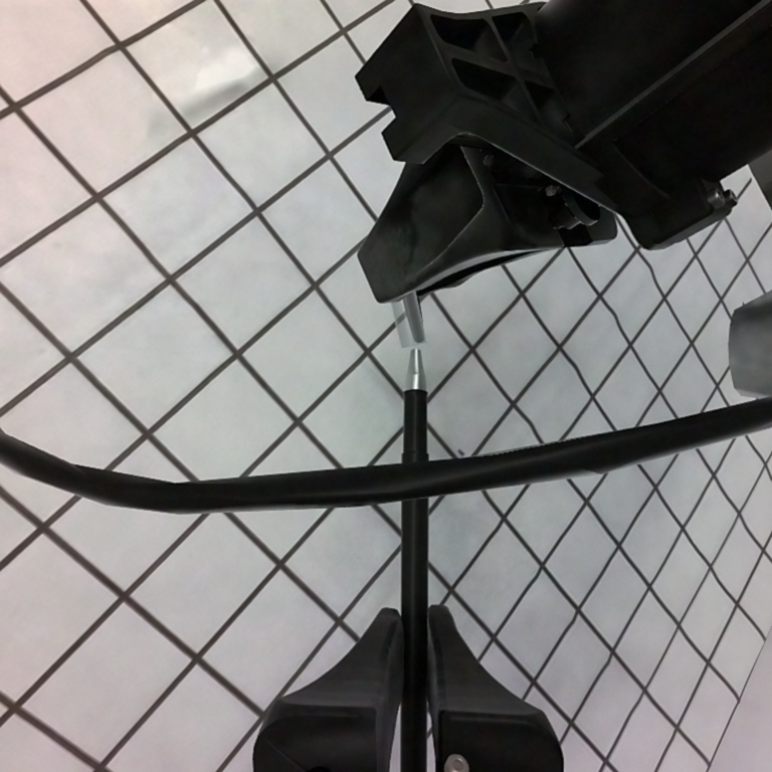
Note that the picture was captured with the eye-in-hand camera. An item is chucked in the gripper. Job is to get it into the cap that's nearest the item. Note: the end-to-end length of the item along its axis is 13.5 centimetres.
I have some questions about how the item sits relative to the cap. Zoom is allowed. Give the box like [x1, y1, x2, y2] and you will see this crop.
[380, 330, 490, 440]
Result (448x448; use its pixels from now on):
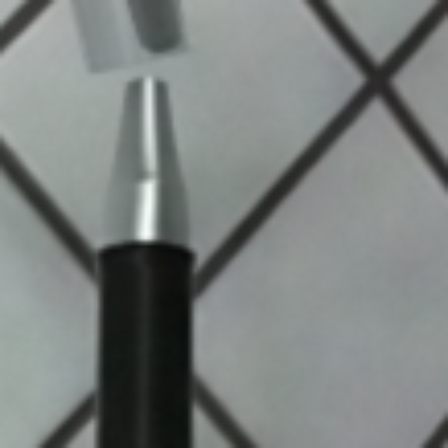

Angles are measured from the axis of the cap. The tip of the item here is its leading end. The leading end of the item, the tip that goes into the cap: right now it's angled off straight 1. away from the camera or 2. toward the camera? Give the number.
1

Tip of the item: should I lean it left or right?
Left.

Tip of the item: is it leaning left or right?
Right.

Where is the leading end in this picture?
(146, 81)

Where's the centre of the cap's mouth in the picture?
(139, 63)

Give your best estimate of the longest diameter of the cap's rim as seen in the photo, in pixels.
100 px

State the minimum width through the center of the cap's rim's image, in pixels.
1 px

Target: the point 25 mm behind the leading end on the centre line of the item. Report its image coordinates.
(145, 364)

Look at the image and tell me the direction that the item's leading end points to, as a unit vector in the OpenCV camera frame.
[0.02, -0.97, 0.25]

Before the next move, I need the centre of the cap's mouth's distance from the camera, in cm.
21.7 cm

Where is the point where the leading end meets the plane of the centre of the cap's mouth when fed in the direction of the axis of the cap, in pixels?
(142, 63)

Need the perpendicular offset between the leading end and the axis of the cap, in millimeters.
8 mm

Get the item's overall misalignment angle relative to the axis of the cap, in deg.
23 degrees
